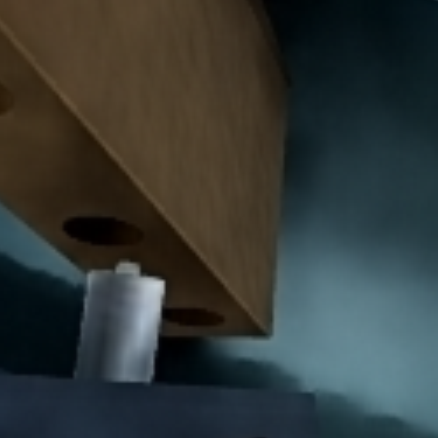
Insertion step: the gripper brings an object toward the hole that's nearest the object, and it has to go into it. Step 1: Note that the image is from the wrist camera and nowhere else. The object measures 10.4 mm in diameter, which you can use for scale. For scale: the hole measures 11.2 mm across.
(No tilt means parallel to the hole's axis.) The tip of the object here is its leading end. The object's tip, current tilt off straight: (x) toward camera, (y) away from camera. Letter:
x

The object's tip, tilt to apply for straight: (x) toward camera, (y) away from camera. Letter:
y

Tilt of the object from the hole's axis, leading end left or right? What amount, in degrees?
Right, 1°

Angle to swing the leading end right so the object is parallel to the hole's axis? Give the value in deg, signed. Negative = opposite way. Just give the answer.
-1

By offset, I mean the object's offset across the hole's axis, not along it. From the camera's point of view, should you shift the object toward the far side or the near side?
The near side

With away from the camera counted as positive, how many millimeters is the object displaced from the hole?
4 mm
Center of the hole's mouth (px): (103, 231)
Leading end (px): (129, 262)
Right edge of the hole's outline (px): (144, 237)
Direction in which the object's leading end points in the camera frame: [0.13, -0.98, 0.13]
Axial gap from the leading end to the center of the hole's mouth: 2 mm
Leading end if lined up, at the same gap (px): (100, 248)
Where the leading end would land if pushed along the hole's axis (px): (131, 245)
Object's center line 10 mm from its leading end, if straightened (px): (120, 332)
